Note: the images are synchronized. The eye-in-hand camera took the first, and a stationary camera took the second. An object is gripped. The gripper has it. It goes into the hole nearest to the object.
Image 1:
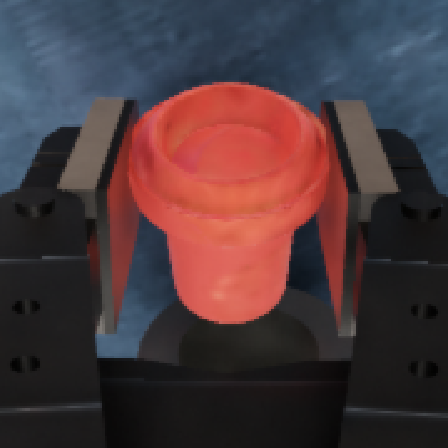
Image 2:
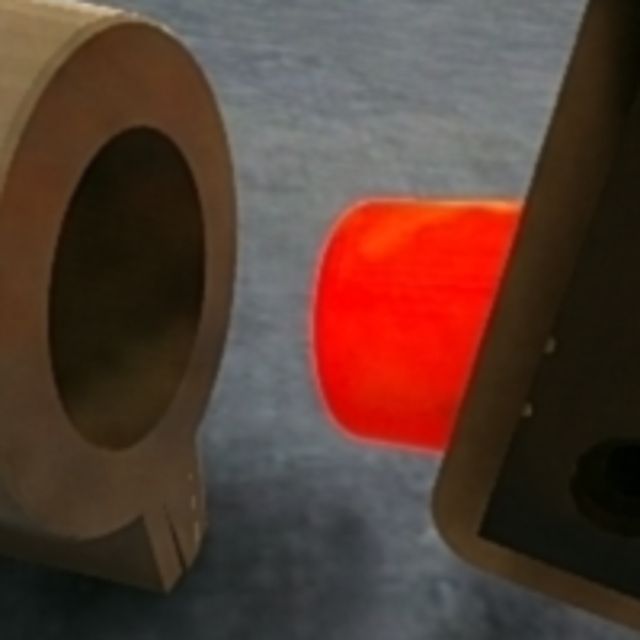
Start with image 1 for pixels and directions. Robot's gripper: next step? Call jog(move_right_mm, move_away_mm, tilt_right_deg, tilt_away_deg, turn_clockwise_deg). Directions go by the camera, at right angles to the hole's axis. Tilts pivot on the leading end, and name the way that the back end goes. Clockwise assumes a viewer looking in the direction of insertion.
jog(3.1, 0.2, 0, 8, 0)
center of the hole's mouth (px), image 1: [248, 352]
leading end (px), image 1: [230, 286]
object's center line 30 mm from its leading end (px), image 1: [228, 157]
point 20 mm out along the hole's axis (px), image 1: [248, 270]
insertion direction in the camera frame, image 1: [0.00, 0.89, 0.45]
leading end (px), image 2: [346, 321]
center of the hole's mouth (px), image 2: [137, 295]
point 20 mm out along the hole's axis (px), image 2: [374, 348]
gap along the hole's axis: 16.6 mm
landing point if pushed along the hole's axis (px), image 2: [155, 279]
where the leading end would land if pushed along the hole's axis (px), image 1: [231, 353]
